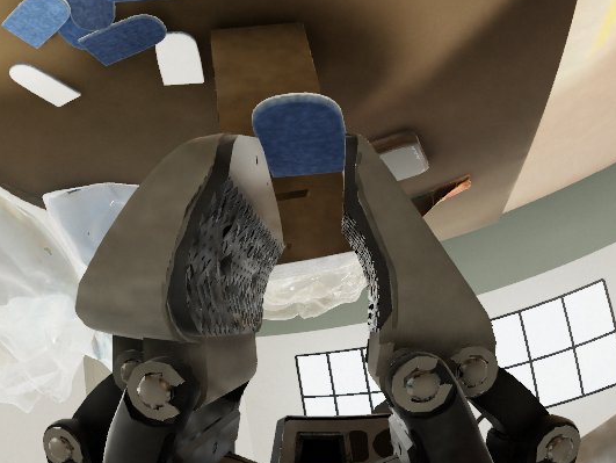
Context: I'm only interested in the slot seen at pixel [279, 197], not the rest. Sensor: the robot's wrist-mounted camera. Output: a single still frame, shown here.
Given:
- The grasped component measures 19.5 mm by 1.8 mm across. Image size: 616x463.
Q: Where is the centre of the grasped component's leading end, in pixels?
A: [310, 171]

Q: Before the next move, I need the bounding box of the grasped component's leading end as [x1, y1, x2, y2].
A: [273, 164, 349, 177]

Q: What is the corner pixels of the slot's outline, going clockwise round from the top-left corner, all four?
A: [247, 197], [309, 188], [310, 195], [248, 205]

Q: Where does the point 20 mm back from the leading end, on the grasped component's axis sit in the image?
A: [301, 138]

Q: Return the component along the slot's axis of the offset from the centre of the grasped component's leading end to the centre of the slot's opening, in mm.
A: 29.7

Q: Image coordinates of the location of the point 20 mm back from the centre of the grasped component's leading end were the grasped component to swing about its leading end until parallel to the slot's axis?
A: [322, 137]

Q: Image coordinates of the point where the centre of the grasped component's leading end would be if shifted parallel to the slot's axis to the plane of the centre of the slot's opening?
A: [298, 205]

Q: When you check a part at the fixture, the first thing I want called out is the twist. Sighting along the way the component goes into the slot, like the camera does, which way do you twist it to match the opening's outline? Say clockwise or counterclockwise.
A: counterclockwise

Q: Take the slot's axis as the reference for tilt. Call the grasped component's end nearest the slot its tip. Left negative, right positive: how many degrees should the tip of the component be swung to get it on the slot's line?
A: -12°

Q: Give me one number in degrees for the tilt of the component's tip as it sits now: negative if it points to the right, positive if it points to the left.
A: -12°

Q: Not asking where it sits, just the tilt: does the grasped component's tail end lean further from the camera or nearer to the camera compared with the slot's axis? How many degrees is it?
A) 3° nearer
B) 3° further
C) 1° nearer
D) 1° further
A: A

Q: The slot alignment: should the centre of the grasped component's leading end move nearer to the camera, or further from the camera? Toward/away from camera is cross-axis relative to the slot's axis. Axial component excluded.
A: Further

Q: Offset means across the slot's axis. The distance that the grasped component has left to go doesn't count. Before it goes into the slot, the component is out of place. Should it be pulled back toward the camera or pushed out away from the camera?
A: Pushed out

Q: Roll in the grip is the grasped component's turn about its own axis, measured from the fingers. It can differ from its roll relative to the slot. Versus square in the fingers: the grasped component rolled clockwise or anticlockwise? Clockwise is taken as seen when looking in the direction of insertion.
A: Anticlockwise

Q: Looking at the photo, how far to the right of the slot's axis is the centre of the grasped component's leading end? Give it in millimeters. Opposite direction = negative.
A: +6.8

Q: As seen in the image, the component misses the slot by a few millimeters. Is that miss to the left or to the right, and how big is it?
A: To the right, 6.8 mm
